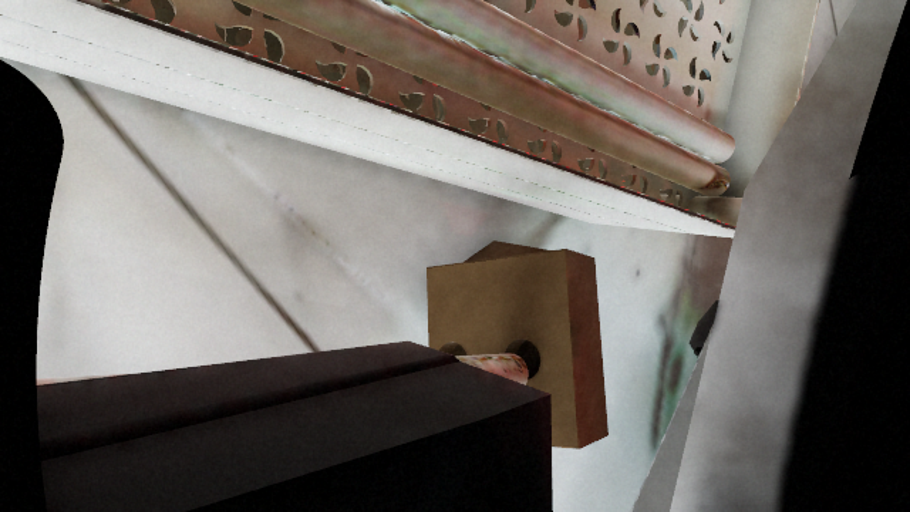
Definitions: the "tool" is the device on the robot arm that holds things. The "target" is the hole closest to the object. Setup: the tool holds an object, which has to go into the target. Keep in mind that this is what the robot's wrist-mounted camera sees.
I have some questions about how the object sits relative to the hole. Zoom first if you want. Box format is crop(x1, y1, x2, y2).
crop(430, 290, 580, 440)
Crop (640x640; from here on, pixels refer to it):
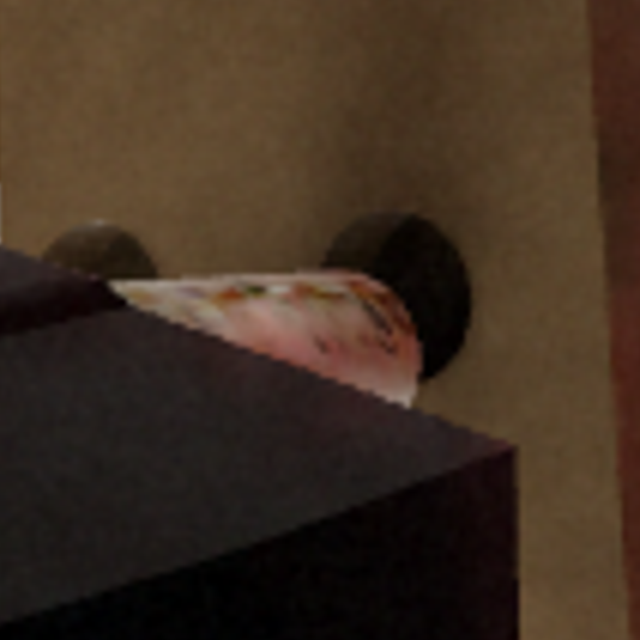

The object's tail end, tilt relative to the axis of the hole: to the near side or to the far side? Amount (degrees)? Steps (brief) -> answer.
If it were straight, the object would be seen about 28° from end-on
It's seen about 27° from end-on
Its tail end leans 28 - 27 = 1° to the near side, so its leading end points to the far side
Answer: 1 deg to the near side

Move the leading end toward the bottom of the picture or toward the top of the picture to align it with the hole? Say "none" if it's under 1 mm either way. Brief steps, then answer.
Leading end at [346, 355], hole at [392, 298]
Gap along the axis ≈ 7.5 mm
Pushed straight in, it lands at [384, 350]
Its miss has a component of 51.3 px toward the bottom of the picture
Scale that way ≈ 10.95 px/mm
Offset = 51.3 / 10.95 = 4.7 mm
Answer: Up

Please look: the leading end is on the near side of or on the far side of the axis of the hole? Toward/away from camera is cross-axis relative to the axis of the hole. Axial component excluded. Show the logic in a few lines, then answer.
Leading end at [346, 355], hole at [392, 298]
Gap along the axis ≈ 7.5 mm
Pushed straight in, it lands at [384, 350]
Its miss has a component of 14.6 px to the far side
Scale that way ≈ 9.48 px/mm
Offset = 14.6 / 9.48 = 1.5 mm
Answer: Far side
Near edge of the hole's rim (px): [471, 289]
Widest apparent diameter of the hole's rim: 179 px
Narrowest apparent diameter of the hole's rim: 154 px
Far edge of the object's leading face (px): [274, 363]
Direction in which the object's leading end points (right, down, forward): [0.54, 0.12, 0.83]
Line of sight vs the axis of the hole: 27 deg
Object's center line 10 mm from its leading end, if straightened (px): [293, 362]
